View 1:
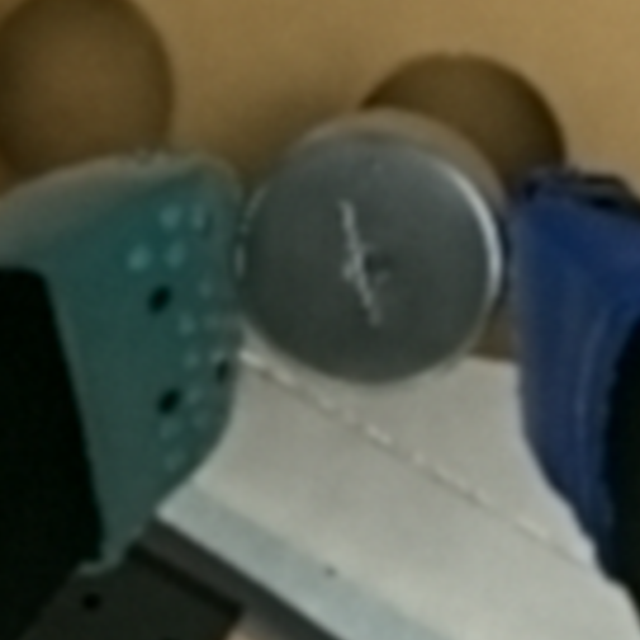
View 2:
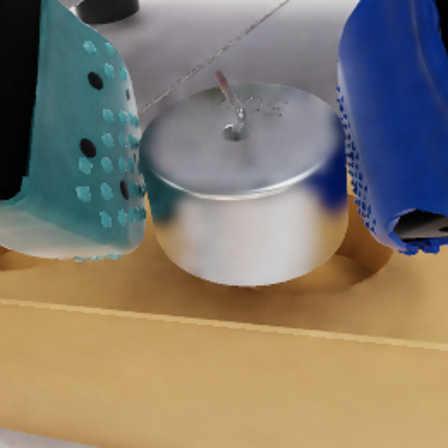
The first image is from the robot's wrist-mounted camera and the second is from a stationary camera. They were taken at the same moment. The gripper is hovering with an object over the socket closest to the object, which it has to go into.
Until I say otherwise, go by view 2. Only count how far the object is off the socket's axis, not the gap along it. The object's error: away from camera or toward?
Toward the camera.
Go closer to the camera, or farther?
Farther.
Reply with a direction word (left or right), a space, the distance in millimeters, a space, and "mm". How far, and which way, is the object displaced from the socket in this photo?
left 5.8 mm
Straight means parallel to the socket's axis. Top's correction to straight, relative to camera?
6° away from the camera.
